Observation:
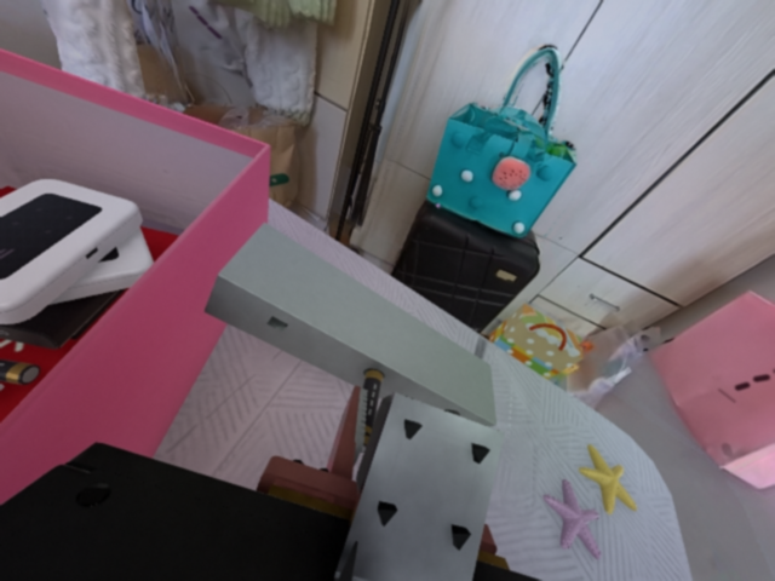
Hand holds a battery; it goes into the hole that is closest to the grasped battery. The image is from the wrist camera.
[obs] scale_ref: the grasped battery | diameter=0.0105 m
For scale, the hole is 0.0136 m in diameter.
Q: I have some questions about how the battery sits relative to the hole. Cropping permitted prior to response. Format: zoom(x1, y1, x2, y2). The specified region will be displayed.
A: zoom(320, 330, 450, 460)
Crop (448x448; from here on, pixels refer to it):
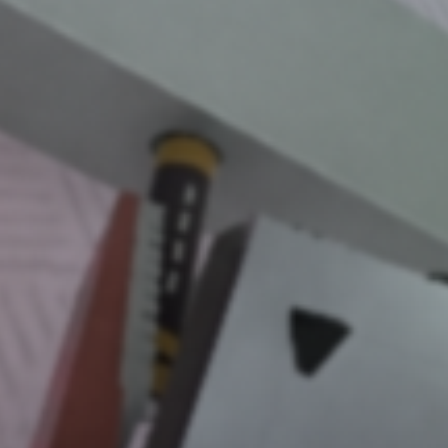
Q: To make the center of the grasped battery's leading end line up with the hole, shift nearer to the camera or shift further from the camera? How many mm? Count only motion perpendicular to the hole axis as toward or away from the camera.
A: Further, 5.0 mm
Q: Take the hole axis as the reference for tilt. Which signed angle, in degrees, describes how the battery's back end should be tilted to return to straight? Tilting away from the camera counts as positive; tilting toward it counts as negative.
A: +7°
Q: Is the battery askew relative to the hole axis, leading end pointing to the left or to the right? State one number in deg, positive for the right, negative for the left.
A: 0
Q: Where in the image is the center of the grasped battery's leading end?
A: [188, 149]
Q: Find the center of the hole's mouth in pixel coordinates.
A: [186, 151]
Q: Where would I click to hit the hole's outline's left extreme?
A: [149, 143]
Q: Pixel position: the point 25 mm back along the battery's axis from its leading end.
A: [160, 283]
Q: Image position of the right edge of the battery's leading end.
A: [217, 156]
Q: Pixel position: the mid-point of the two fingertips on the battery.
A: [167, 269]
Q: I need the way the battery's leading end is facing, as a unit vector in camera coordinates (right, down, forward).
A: [0.15, -0.61, 0.78]
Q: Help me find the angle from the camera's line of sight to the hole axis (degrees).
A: 62°
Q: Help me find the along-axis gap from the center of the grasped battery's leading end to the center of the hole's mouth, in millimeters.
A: 2.2 mm
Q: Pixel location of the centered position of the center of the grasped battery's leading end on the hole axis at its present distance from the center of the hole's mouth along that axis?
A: [183, 162]
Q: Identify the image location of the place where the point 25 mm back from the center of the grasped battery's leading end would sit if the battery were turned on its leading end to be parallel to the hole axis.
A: [158, 291]
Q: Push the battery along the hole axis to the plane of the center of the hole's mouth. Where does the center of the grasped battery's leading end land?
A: [191, 138]
